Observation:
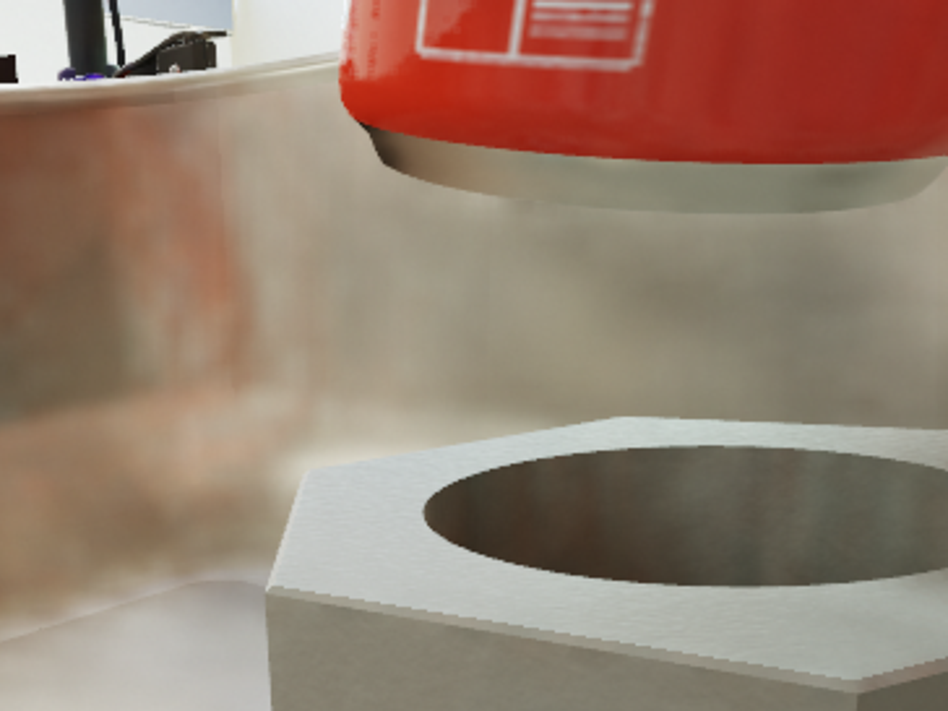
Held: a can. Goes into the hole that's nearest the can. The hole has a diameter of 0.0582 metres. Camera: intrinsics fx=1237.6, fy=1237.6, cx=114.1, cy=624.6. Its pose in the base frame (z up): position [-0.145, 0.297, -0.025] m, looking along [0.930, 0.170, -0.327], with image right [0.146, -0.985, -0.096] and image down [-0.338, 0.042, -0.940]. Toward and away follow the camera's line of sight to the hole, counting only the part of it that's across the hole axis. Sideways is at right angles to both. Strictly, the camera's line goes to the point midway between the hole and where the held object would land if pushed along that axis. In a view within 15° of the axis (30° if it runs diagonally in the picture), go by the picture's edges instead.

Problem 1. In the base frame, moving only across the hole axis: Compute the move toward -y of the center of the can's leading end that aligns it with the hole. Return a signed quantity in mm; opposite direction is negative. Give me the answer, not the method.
9.6
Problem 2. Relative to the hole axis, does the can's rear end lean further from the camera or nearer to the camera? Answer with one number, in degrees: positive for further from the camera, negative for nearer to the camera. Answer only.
-7
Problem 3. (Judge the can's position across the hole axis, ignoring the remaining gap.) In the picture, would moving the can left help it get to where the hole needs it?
No
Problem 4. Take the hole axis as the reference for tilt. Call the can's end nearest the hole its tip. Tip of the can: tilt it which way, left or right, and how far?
9° to the right
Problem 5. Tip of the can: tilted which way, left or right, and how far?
9° to the left
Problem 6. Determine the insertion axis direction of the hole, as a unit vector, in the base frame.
[0.00, 0.00, -1.00]
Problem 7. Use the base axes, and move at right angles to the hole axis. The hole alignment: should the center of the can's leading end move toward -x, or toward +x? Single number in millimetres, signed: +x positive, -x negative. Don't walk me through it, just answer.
6.8
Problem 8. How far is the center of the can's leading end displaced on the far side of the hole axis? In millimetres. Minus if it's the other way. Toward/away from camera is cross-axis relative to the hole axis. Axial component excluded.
-9.0
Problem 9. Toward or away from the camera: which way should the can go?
Away from the camera
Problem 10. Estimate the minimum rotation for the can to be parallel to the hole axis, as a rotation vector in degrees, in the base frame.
[-7, 9, 0]
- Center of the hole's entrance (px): [699, 503]
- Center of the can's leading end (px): [634, 168]
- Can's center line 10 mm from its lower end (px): [657, 52]
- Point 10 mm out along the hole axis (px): [705, 411]
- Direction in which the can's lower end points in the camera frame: [0.00, 0.87, 0.49]
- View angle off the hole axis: 75°
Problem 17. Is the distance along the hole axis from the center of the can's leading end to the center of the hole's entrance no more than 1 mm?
No
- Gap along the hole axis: 35.1 mm
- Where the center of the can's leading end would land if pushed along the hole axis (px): [620, 524]
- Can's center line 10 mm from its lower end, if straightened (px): [638, 53]
